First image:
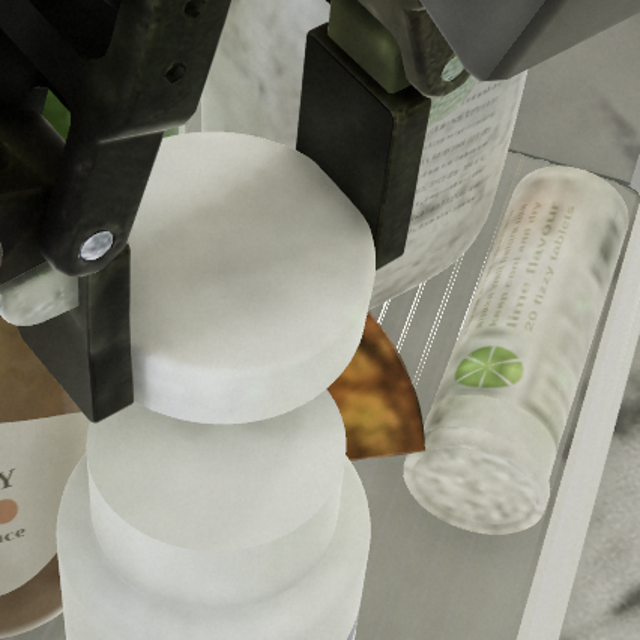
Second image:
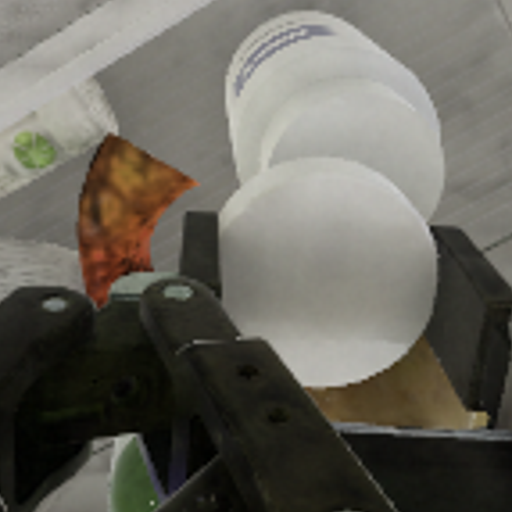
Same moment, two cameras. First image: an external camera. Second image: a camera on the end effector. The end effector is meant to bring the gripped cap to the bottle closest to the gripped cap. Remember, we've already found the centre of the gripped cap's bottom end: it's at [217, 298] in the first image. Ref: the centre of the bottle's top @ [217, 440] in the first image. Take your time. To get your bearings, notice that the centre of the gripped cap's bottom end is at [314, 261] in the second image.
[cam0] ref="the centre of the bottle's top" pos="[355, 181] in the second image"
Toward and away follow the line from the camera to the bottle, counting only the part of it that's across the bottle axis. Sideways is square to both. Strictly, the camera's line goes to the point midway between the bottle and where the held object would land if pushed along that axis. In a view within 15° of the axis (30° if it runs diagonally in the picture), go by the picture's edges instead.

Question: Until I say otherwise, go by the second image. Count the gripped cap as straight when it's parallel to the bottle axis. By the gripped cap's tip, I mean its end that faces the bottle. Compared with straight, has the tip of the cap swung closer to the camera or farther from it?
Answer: farther
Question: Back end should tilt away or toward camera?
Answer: away
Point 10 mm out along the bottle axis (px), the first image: [217, 402]
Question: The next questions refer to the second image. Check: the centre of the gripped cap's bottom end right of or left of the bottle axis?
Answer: Left
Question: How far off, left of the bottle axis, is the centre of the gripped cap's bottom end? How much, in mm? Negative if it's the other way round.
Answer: 15.4
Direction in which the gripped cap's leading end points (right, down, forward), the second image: [-0.01, -0.28, 0.96]
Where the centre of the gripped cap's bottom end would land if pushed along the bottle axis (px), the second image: [305, 235]
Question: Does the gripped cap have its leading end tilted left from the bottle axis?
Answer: Yes
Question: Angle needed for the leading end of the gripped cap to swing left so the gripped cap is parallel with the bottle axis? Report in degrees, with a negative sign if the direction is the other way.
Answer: -2
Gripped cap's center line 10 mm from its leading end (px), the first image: [221, 259]
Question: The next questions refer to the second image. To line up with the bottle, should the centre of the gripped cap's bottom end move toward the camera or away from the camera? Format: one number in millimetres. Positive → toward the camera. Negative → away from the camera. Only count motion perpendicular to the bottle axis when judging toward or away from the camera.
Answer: 7.5
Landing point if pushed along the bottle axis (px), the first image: [215, 353]
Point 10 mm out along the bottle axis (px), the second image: [364, 196]
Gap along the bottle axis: 14.3 mm
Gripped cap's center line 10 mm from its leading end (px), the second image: [321, 279]
